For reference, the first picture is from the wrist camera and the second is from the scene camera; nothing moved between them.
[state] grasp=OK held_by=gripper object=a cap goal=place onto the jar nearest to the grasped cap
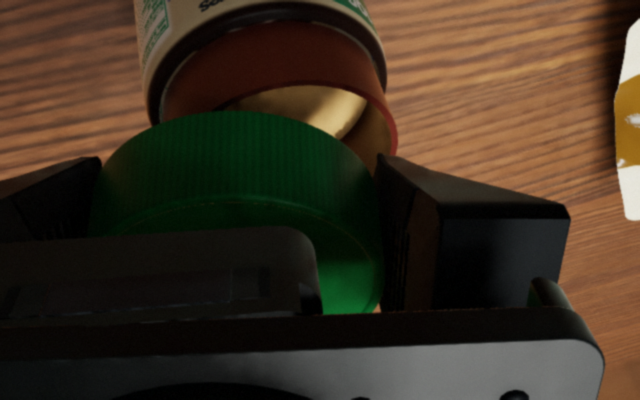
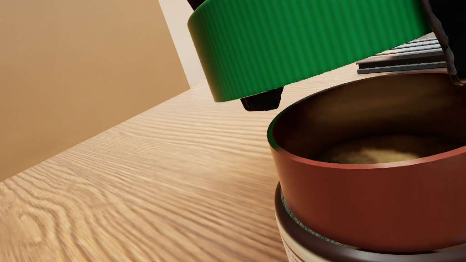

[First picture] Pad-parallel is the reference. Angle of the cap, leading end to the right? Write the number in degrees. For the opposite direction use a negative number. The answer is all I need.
0
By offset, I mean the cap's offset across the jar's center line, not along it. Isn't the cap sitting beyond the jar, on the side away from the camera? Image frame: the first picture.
No
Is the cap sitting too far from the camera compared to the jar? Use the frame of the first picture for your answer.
No
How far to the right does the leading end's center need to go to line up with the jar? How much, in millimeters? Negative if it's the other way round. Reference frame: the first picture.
15
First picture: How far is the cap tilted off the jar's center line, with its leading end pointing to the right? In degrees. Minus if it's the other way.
9
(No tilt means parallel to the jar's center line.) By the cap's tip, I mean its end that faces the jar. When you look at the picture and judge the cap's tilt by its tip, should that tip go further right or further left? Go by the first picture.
The tip should go further left.
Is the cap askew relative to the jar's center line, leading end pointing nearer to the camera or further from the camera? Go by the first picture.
further
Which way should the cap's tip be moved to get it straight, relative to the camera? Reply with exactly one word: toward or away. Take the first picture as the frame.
toward
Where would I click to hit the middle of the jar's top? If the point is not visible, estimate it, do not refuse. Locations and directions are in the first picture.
x=287, y=164
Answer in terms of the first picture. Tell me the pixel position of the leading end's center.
x=237, y=212
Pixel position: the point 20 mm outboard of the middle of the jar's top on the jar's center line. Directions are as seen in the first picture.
x=303, y=227
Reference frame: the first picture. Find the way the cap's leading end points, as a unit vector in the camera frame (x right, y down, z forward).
[-0.06, -0.77, 0.64]
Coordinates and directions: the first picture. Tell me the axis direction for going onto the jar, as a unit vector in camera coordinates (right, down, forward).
[-0.22, -0.78, 0.58]
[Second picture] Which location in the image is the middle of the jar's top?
x=374, y=108
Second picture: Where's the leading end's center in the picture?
x=322, y=61
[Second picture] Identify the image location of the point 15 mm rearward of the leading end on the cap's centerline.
x=306, y=10
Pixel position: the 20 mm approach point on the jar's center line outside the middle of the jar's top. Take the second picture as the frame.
x=363, y=34
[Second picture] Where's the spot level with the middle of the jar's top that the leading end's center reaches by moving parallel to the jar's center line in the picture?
x=330, y=103
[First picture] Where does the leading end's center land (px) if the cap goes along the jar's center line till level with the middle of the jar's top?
x=229, y=169
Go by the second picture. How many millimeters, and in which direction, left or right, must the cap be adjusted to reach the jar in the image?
11 mm, right
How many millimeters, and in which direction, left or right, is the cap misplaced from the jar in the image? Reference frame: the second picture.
11 mm, left
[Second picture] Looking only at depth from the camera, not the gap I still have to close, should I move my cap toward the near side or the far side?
Toward the near side.
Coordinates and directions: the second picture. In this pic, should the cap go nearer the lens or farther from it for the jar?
Nearer
